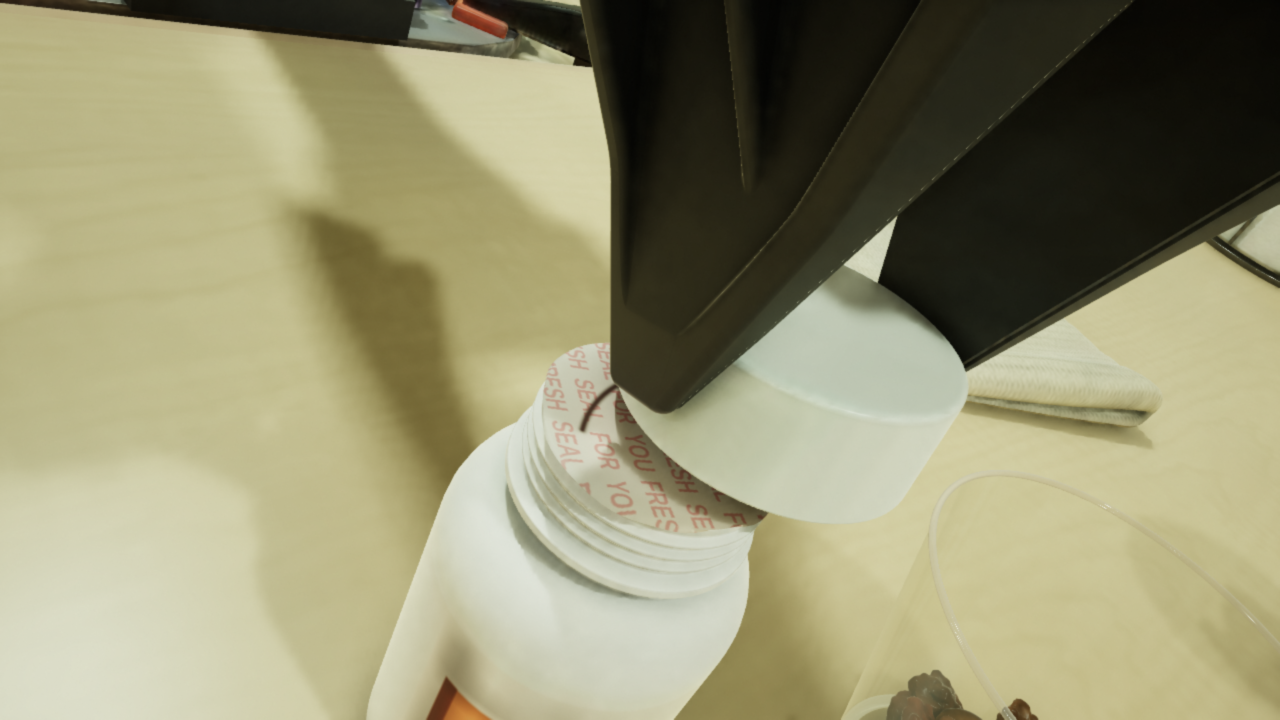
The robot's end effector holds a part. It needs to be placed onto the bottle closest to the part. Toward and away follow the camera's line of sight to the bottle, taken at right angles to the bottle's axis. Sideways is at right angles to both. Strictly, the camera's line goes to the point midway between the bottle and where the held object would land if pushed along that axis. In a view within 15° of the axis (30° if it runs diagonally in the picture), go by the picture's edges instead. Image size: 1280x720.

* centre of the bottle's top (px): (668, 429)
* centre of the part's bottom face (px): (764, 409)
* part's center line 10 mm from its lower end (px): (792, 353)
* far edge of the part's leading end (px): (795, 348)
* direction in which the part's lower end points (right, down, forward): [-0.31, 0.80, 0.52]
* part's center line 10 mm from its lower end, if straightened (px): (797, 357)
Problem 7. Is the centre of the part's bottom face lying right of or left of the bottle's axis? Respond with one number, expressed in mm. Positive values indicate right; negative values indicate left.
10.0
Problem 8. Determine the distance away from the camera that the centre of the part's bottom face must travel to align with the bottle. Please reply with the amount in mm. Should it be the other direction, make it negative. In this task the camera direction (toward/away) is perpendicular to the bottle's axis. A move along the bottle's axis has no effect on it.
-8.4
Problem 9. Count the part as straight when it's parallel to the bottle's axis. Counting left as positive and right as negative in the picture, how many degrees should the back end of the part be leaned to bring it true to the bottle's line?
-5°
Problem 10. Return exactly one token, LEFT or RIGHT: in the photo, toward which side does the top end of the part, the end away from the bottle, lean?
LEFT
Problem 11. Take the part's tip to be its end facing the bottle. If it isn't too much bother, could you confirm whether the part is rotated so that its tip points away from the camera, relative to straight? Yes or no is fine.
No
